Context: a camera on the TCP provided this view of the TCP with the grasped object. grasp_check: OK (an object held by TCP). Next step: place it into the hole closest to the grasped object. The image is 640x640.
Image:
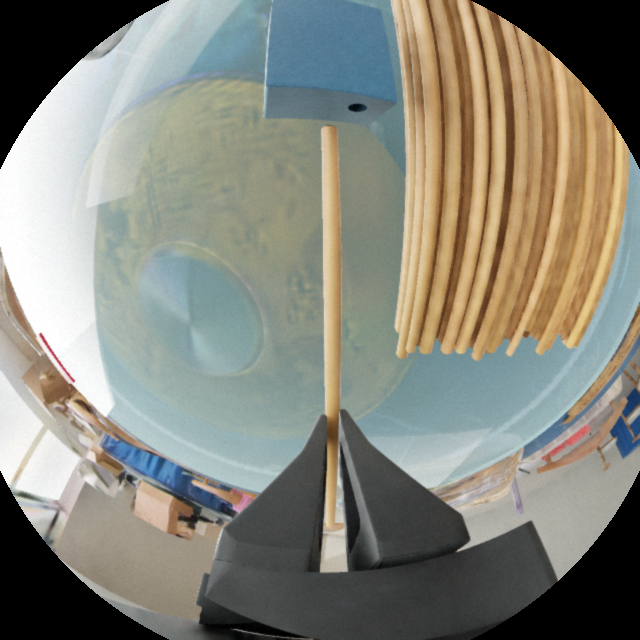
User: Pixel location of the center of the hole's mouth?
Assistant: x=357, y=107

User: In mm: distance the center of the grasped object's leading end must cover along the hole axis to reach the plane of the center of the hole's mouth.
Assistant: 8.3 mm

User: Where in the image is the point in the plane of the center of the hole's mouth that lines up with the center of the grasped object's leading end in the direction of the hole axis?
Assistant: x=328, y=107

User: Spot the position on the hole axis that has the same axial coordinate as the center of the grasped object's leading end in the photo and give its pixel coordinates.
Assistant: x=358, y=127

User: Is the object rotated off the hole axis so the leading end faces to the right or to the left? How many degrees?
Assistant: 0°

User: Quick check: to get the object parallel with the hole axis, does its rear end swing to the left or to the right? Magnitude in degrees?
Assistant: 0°
